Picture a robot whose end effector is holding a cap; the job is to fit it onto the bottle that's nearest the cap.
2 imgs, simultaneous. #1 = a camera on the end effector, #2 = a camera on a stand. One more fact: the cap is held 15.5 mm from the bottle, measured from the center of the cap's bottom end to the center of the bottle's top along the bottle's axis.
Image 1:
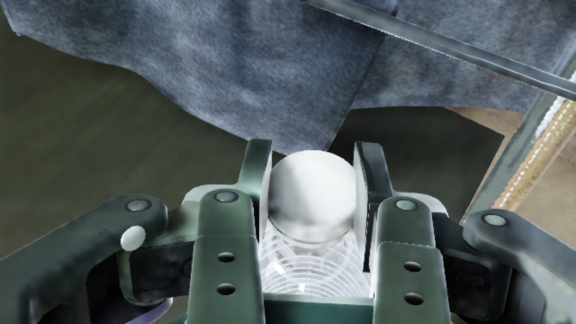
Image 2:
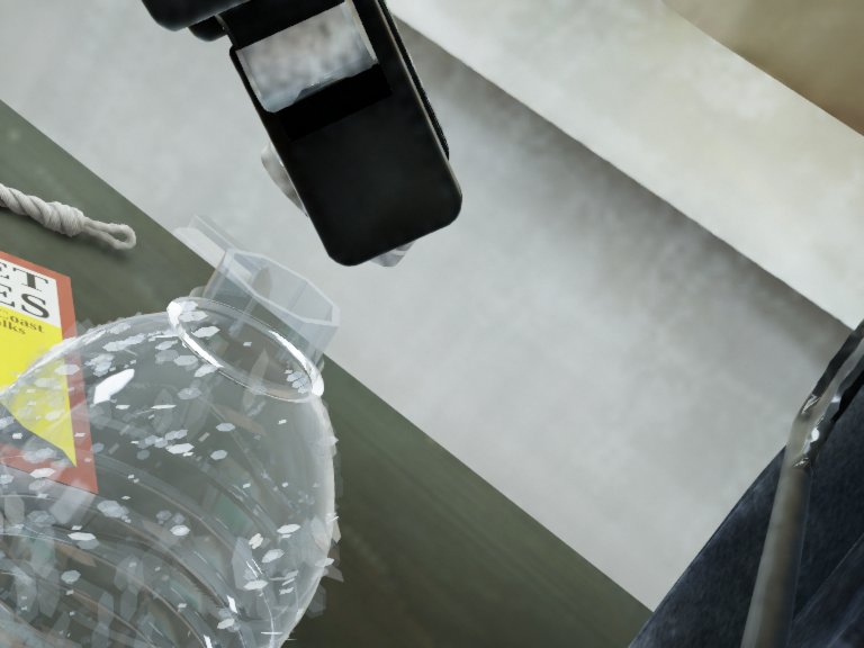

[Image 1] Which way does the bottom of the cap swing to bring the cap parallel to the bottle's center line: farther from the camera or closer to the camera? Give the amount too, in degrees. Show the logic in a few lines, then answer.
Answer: If it were straight, the cap would be seen about 26° from end-on
It's seen about 35° from end-on
Its top leans 35 - 26 = 9° farther from the camera, so its bottom points closer to the camera
Answer: 9° farther
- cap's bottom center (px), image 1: [312, 208]
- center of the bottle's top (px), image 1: [310, 228]
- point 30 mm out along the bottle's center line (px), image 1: [313, 185]
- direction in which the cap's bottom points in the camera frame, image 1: [0.00, 0.63, 0.77]
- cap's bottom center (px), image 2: [329, 209]
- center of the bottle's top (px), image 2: [283, 287]
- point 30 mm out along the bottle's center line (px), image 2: [374, 133]
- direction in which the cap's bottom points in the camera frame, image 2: [-0.65, 0.73, 0.24]
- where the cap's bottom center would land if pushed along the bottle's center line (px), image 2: [282, 287]
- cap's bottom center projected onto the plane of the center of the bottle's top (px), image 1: [311, 229]
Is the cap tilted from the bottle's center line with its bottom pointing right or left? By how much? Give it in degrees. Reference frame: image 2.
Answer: 9° left
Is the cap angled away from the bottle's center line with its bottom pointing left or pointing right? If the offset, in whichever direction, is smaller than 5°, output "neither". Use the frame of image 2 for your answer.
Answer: left
